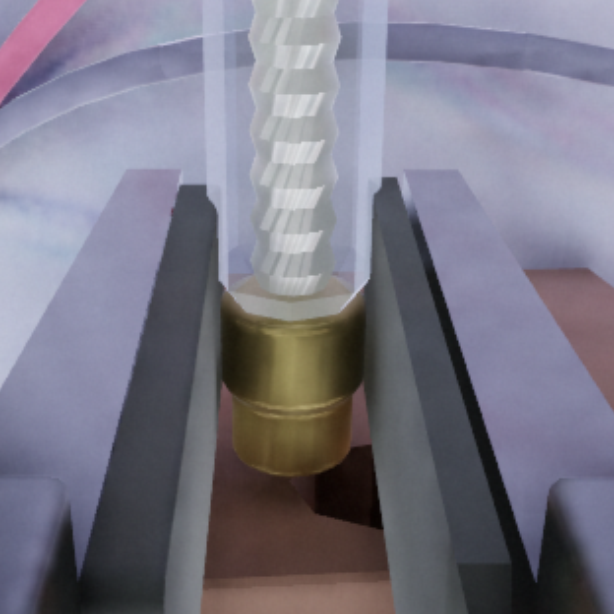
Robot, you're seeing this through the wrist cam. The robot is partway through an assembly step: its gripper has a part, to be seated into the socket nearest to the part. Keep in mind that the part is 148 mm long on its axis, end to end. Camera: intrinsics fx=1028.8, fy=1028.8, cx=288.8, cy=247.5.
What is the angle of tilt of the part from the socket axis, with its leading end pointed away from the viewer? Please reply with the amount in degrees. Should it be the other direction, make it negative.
+6
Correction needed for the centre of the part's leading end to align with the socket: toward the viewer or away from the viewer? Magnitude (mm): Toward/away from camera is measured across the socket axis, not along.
toward, 0.2 mm
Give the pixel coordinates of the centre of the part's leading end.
[291, 452]
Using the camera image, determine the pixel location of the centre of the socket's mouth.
[377, 483]
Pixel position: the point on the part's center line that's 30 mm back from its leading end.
[293, 68]
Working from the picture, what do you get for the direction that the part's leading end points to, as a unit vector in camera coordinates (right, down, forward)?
[0.00, 0.93, 0.36]
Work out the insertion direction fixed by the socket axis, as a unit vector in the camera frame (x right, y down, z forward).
[-0.01, 0.96, 0.27]
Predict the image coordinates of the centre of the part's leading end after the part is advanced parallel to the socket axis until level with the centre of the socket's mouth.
[291, 479]
